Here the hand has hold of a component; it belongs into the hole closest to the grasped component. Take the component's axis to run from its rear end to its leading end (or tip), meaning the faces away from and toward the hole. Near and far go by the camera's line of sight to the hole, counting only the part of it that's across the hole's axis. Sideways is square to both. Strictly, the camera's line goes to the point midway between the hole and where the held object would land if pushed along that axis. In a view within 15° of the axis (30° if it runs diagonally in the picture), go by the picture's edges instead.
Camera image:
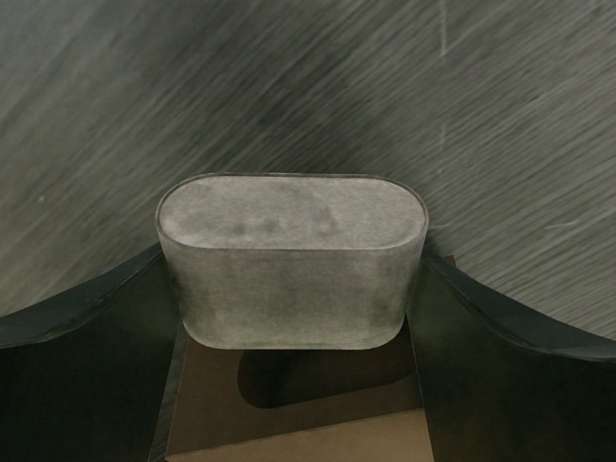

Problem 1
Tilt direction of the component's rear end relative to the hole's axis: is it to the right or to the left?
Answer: right
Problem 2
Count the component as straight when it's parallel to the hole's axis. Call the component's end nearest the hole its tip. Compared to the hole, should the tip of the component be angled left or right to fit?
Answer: Right.
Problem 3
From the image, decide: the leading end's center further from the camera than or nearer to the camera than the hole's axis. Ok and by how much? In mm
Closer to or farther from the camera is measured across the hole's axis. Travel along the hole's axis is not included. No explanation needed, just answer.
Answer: 1.2 mm further
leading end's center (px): (293, 308)
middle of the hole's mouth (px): (326, 350)
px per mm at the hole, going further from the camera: 2.3
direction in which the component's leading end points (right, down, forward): [-0.01, 0.74, 0.68]
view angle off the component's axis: 38°
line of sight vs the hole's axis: 37°
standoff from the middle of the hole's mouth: 27.1 mm
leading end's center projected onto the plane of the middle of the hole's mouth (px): (325, 348)
